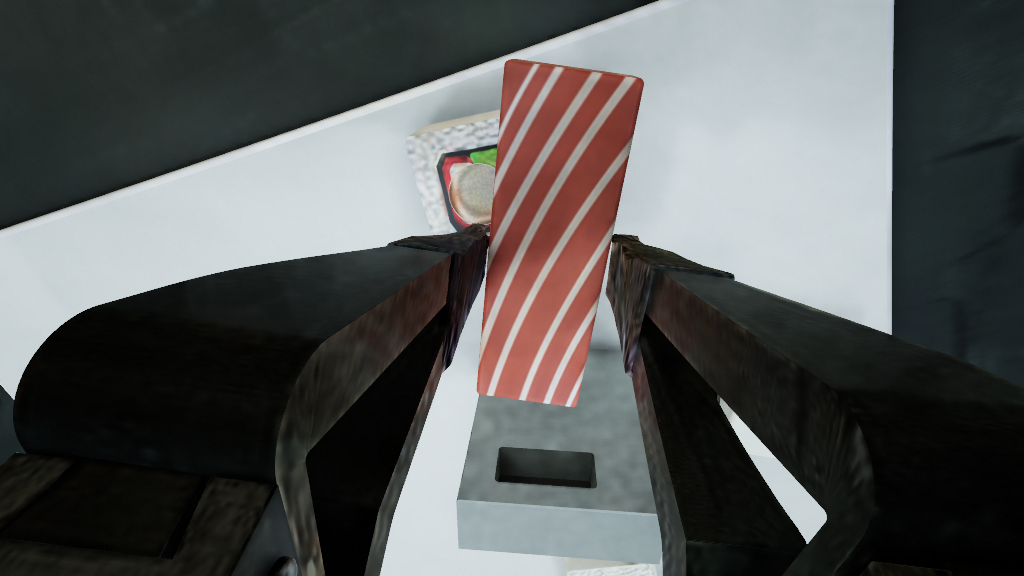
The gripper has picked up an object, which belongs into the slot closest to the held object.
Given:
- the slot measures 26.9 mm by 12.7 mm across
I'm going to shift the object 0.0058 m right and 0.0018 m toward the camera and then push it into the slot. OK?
No. Tilt the object's rear end 5° left, pivoting on its leading end. Then make that move, and push it straight in.
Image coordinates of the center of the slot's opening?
[545, 466]
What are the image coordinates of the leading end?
[527, 388]
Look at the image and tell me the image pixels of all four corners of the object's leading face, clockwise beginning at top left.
[481, 369], [575, 382], [576, 409], [475, 395]
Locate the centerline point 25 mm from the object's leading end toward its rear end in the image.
[540, 303]
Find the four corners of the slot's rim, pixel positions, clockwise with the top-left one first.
[499, 446], [593, 452], [597, 488], [494, 481]
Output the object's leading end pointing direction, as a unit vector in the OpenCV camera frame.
[-0.11, 0.89, 0.45]
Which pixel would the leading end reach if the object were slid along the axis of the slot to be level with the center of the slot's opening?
[524, 460]
